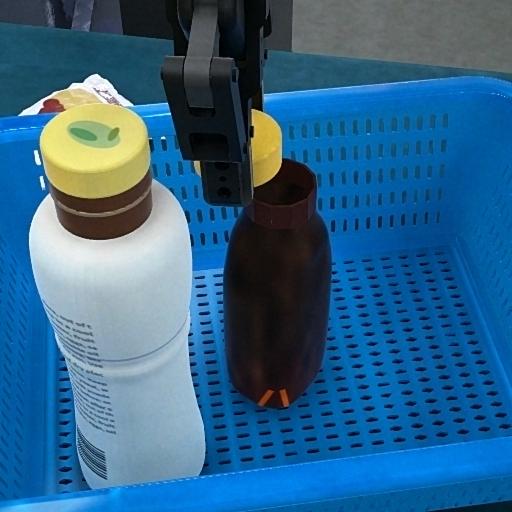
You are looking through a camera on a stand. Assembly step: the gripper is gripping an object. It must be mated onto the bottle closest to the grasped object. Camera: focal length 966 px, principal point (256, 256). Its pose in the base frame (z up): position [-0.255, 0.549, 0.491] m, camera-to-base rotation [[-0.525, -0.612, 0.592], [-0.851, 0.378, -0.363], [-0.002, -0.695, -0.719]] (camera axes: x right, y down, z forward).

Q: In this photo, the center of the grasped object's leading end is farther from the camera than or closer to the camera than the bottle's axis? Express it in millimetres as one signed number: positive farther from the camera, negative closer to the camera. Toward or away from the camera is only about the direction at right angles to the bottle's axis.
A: +6.8
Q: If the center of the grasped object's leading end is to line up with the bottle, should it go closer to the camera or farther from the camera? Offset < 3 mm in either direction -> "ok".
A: closer
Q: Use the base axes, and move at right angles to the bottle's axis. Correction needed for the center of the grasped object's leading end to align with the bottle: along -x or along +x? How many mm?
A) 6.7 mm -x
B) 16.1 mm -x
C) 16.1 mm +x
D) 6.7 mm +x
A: B
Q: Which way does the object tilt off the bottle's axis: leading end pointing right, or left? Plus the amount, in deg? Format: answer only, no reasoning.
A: right, 0.9°
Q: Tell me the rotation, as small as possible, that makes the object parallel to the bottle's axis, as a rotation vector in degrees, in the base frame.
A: [1, -1, 0]
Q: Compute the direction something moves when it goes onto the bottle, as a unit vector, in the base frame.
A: [0.00, 0.00, -1.00]
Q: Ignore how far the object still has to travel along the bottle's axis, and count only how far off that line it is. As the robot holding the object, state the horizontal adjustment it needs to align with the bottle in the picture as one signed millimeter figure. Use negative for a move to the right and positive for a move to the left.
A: -19.6 mm
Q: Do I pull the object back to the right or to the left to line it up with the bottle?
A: right
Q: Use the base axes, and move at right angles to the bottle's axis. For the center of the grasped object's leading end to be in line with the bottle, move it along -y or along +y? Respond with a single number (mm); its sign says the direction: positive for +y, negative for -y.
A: -13.1
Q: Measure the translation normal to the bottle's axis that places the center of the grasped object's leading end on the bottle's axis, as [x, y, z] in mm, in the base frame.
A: [-16.1, -13.1, 0.0]
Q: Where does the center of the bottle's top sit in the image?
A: (279, 182)
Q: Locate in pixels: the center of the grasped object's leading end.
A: (237, 160)
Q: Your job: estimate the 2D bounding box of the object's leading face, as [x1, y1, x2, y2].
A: [194, 133, 281, 190]
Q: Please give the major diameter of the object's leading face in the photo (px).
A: 88 px
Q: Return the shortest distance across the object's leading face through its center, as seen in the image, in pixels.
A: 57 px
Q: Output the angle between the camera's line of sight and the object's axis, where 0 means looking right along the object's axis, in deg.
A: 49.8°
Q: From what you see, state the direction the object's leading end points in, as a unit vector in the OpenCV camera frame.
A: [0.02, 0.70, 0.72]
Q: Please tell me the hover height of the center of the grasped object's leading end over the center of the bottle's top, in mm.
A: 7.3 mm
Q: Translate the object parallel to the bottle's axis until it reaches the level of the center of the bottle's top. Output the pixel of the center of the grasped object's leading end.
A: (238, 172)
